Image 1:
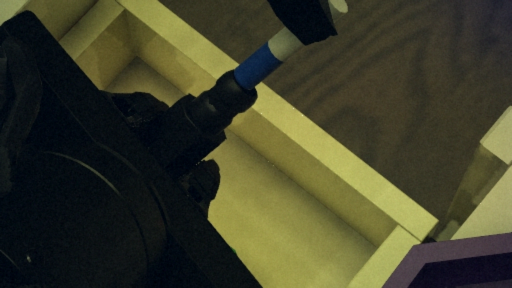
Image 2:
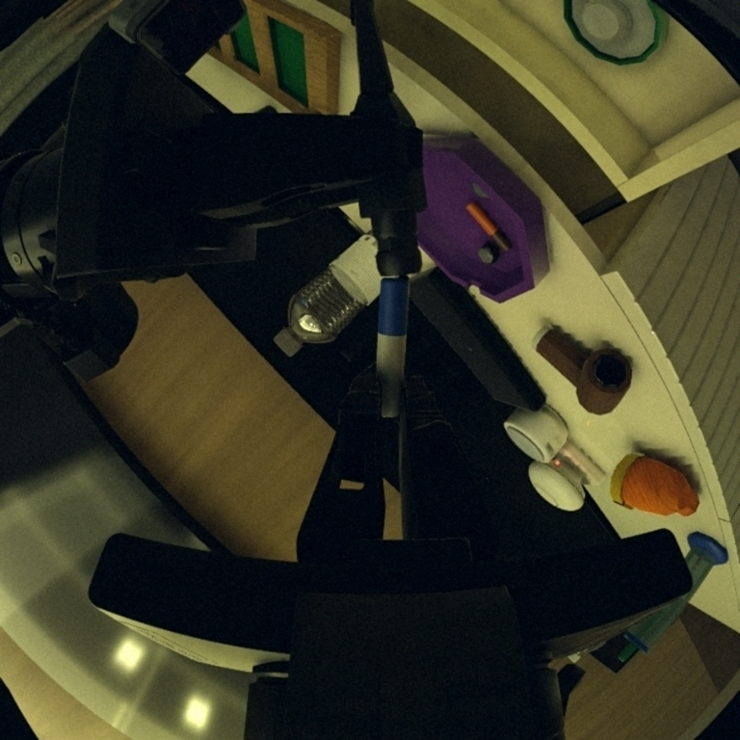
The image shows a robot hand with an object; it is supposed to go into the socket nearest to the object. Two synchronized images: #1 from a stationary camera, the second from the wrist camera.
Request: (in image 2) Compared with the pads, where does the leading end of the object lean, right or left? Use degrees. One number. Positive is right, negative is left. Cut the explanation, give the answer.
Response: 0
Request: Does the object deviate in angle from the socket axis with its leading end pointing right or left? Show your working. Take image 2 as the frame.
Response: Leading end at x=395, y=278
30 mm back along its center line: x=389, y=372
If it were straight, that would be at x=406, y=372
The difference has a component of 16.4 px left
At about 3.11 px/mm, that's 16.4 / 3.11 = 5.3 mm
Its back end leans asin(5.3 / 30) = 10° that way, so its leading end points right
Answer: right
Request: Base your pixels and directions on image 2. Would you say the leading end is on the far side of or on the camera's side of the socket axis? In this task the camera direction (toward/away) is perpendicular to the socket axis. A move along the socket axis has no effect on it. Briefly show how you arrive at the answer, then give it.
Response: Image 2: leading end at x=395, y=278, socket at x=400, y=273
Image 1: leading end at x=242, y=79, socket at x=244, y=84
Let g be the gap along the axis, d the offset away from image 2's camera, and s the offset to the right in image 2
s ≈ -1.8 mm
In image 2 it looks 1.2 mm out along the axis: 1.0 g - 0.05 d = 1.2
In image 1 it looks -1.6 mm across the axis (down is positive): 1.0 d - 0.06 s = -1.6
Solving: g = 1.1 mm, d = -1.7 mm
Answer: camera's side
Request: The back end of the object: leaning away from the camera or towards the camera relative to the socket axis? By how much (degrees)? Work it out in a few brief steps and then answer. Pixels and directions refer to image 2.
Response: Leading end at x=395, y=278
30 mm back along its center line: x=389, y=372
If it were straight, that would be at x=406, y=372
The difference has a component of 0.2 px away from the camera
At about 0.98 px/mm, that's 0.2 / 0.98 = 0.2 mm
Its back end leans asin(0.2 / 30) = 0° that way
Answer: 0°
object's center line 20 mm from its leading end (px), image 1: x=284, y=45
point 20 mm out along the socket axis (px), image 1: x=289, y=46
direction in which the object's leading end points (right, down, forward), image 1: [-0.67, 0.52, 0.52]
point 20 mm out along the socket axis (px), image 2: x=408, y=336
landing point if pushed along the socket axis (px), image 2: x=394, y=274
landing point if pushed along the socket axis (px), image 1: x=240, y=81
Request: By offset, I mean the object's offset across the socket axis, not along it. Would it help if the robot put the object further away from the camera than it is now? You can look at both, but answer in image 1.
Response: Yes
